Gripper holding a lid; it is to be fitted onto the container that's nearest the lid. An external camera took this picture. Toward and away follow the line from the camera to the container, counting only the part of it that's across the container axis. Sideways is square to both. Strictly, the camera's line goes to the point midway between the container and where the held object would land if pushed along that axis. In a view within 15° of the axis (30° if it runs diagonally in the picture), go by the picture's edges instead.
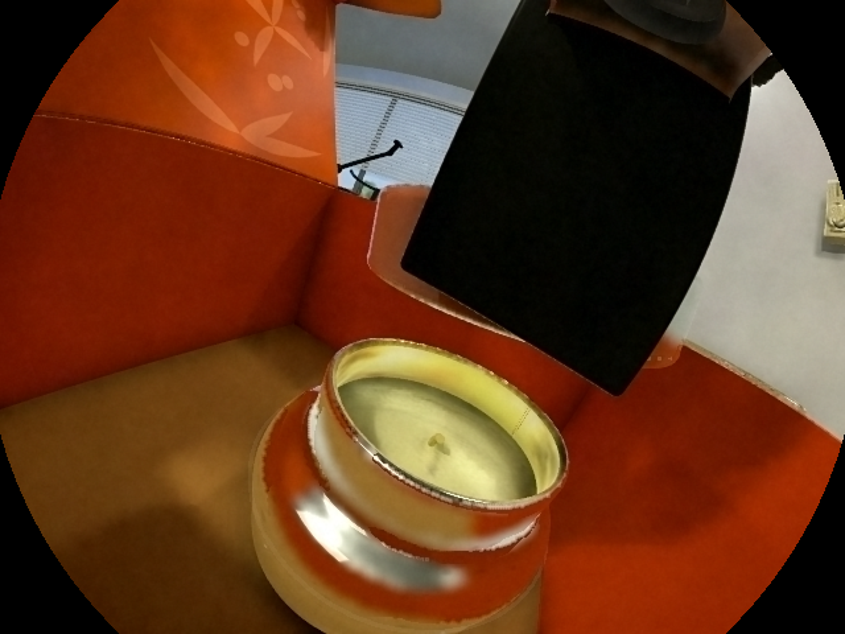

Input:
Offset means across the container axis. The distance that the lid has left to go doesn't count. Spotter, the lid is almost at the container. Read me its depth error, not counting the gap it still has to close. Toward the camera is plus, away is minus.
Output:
-1.1 mm
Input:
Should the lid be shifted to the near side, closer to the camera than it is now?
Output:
Yes
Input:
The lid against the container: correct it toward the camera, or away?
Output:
toward the camera
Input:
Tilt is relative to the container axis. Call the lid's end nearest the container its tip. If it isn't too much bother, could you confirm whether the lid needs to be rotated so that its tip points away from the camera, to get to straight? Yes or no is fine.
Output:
No
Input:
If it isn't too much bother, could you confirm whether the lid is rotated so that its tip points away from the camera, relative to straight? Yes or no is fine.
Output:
Yes
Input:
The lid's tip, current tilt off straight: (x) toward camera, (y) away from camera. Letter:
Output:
y
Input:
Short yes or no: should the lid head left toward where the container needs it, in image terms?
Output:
Yes
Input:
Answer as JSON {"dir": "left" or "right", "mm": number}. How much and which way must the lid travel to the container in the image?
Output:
{"dir": "left", "mm": 2.5}
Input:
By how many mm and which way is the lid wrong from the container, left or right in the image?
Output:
2.5 mm right
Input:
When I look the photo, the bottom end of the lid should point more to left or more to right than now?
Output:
left
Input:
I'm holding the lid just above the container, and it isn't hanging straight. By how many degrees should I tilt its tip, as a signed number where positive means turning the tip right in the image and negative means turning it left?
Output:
-8°
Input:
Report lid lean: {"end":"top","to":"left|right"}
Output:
{"end":"top","to":"left"}
